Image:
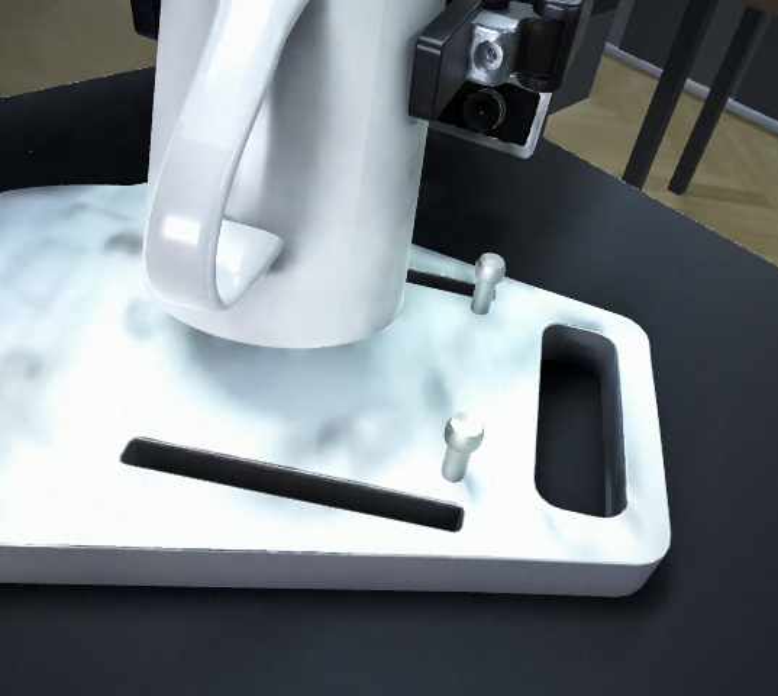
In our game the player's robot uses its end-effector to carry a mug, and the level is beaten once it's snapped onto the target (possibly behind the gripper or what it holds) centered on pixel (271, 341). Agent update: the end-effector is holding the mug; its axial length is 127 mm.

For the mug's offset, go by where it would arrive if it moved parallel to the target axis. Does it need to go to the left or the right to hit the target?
left

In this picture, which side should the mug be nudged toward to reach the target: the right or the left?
It should be nudged toward the left.

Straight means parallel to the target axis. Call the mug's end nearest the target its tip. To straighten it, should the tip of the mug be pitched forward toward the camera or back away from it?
The tip should be pitched back away from the camera.

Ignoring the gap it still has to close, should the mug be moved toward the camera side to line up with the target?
Yes

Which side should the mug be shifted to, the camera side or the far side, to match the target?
The camera side, 7.9 mm.

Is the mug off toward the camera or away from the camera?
away from the camera

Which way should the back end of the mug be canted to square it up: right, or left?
It should be canted left.

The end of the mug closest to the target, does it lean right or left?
It leans left.

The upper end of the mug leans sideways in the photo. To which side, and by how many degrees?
Right, 5°
